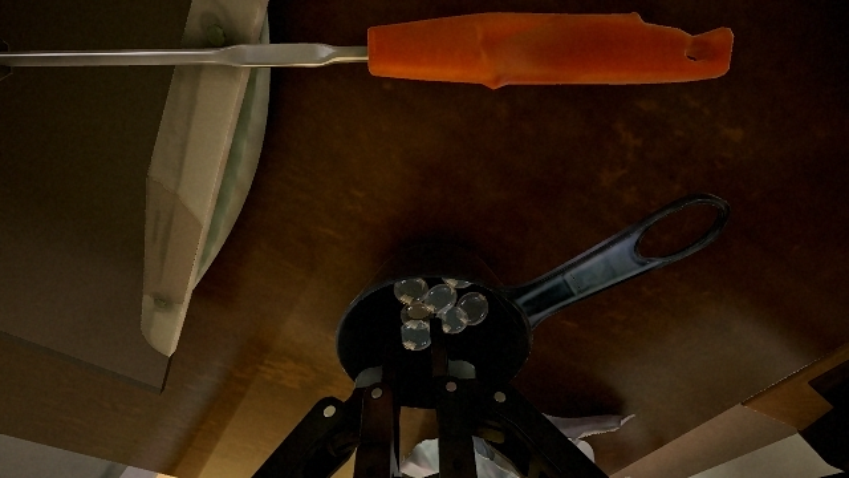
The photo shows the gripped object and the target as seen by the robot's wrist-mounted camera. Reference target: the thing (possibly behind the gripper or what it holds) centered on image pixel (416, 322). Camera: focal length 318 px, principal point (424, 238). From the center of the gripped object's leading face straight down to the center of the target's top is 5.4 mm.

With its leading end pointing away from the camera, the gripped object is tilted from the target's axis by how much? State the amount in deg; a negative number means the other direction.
4
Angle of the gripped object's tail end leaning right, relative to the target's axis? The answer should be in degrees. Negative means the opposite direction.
3
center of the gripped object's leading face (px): (416, 330)
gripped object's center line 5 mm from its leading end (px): (416, 337)
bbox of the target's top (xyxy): [406, 315, 426, 330]
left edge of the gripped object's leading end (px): (400, 330)
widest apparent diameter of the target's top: 20 px
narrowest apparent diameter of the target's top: 15 px
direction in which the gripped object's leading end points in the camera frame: [-0.03, -0.45, 0.89]
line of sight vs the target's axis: 45°
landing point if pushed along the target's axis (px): (416, 323)
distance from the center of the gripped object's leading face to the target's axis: 0.0 cm
